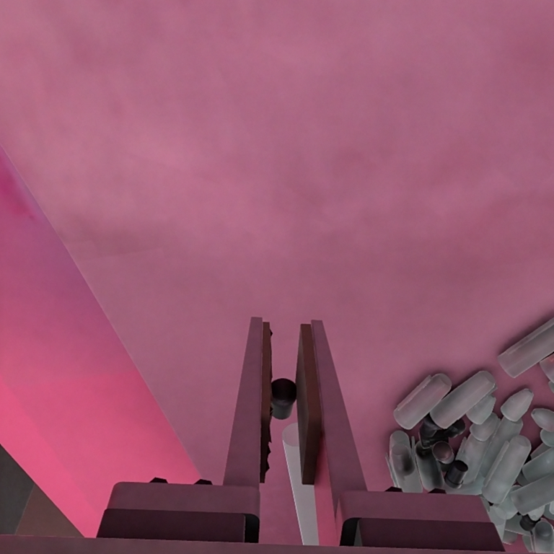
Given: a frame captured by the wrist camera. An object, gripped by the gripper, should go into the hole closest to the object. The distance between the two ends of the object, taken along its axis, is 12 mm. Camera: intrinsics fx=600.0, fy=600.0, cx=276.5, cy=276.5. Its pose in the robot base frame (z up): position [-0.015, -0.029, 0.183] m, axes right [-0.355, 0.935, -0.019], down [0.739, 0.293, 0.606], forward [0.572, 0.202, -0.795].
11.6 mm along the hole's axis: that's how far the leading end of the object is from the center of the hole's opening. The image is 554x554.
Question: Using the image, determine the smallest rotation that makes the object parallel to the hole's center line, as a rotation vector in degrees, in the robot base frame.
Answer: [5, -11, 10]

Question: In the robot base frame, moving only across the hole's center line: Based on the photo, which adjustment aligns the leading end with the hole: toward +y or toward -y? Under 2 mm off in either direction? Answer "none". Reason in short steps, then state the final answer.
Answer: Move to the right ≈ 3.4 mm, along [-0.47, 0.87, -0.15]
Move further from the camera ≈ -0.9 mm, along [0.10, -0.11, -0.99]
y: 3.4 × 0.87 + -0.9 × -0.11 = 3.1 mm
So: +y

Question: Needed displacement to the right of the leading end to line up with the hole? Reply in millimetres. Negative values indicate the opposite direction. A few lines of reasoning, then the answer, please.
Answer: Leading end at [281, 409], hole at [296, 434]
Gap along the axis ≈ 11.6 mm
Pushed straight in, it lands at [285, 434]
Its miss has a component of 10.7 px to the left
Scale that way ≈ 3.15 px/mm
Offset = 10.7 / 3.15 = 3.4 mm
So: 3.4

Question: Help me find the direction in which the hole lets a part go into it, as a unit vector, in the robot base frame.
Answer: [0.88, 0.48, 0.03]

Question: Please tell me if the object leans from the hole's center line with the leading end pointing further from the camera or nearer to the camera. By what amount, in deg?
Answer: further, 13 deg

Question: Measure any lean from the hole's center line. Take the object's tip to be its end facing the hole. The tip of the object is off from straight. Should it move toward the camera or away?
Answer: toward
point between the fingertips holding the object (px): [284, 352]
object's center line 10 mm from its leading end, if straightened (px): [276, 386]
